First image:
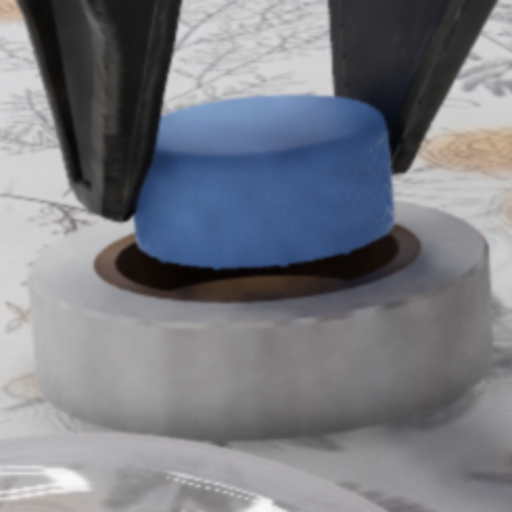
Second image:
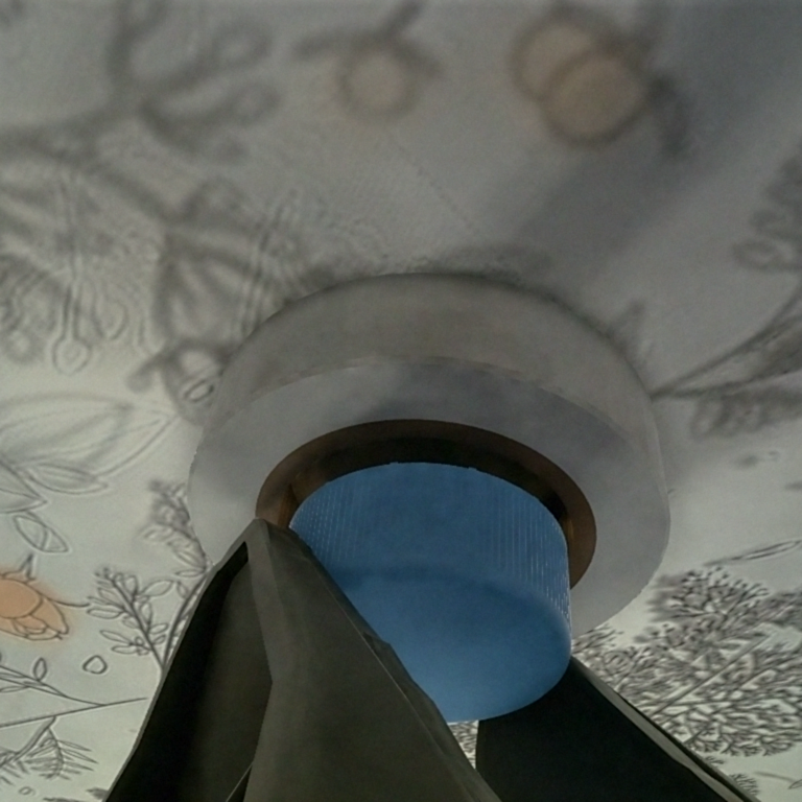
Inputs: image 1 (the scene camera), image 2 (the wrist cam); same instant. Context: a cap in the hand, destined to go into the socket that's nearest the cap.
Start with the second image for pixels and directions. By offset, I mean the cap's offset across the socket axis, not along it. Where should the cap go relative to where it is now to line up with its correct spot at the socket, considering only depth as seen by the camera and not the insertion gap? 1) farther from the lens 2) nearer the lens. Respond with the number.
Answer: 1
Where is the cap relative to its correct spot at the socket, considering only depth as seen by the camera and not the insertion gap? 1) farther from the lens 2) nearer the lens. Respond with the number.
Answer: 2
